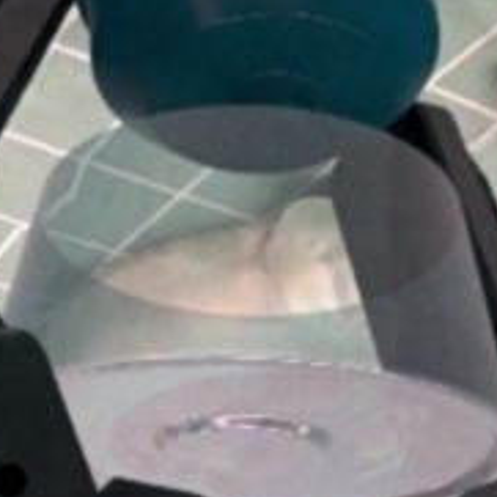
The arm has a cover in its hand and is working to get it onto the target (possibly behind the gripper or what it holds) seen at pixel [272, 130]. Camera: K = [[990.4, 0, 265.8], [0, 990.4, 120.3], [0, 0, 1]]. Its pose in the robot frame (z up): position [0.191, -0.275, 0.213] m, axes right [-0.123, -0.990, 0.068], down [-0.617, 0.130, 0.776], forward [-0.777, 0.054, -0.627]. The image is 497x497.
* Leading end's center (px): (250, 228)
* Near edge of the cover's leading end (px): (236, 104)
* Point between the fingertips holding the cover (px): (224, 70)
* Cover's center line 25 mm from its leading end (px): (243, 449)
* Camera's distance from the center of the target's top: 11.5 cm
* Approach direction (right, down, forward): [-0.07, -0.78, 0.63]
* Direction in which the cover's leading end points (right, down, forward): [0.02, -0.82, 0.58]
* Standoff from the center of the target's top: 10 mm
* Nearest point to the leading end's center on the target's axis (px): (278, 199)
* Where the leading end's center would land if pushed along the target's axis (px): (245, 160)
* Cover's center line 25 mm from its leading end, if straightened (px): (265, 443)
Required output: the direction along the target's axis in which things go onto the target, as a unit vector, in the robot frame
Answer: [0.00, 0.00, -1.00]
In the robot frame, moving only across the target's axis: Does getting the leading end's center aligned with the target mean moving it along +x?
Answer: Yes
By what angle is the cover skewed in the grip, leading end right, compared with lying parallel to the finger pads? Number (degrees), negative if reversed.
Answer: -1.8
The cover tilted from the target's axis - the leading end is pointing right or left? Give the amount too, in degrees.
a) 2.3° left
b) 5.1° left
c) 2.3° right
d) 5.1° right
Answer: d
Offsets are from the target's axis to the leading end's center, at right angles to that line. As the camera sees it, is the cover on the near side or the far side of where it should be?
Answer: the far side
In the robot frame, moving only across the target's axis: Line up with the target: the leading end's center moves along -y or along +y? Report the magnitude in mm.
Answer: -y, 4 mm
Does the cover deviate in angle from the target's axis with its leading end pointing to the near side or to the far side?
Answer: Near side
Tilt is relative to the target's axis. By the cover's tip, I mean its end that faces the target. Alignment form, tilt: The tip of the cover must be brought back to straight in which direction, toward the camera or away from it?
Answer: The tip must be brought back 3.5° away from the camera.
